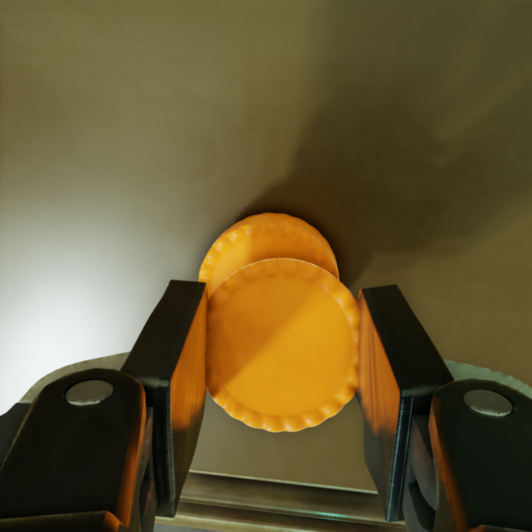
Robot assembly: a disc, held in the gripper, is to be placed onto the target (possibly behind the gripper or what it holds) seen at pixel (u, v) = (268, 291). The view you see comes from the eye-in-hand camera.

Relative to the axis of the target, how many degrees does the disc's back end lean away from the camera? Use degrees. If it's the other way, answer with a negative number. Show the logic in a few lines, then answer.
If it were straight, the disc would be seen about 26° from end-on
It's seen about 12° from end-on
Its back end leans 26 - 12 = 14° closer to the camera, so its leading end points farther from the camera
=> -14
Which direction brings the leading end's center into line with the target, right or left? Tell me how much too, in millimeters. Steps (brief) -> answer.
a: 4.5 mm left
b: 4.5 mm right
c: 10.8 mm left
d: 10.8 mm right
Leading end at (281, 339), target at (268, 291)
Gap along the axis ≈ 17.5 mm
Pushed straight on, it lands at (286, 305)
Its miss has a component of 20.3 px right
Scale that way ≈ 4.47 px/mm
Offset = 20.3 / 4.47 = 4.5 mm
=> a
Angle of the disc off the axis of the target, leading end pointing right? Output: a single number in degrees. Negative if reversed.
-2
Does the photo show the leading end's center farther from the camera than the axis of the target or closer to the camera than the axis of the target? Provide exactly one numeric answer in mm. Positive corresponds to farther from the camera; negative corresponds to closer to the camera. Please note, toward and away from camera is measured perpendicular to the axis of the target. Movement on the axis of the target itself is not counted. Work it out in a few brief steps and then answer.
Leading end at (281, 339), target at (268, 291)
Gap along the axis ≈ 17.5 mm
Pushed straight on, it lands at (286, 305)
Its miss has a component of 10.0 px farther from the camera
Scale that way ≈ 4.14 px/mm
Offset = 10.0 / 4.14 = 2.4 mm
=> 2.4
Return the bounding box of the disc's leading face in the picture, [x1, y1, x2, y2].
[199, 258, 363, 419]
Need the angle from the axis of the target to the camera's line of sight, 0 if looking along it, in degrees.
22 degrees
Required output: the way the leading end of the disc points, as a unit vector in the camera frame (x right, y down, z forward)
[0.02, -0.07, 1.00]
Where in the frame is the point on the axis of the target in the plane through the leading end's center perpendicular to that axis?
(260, 324)
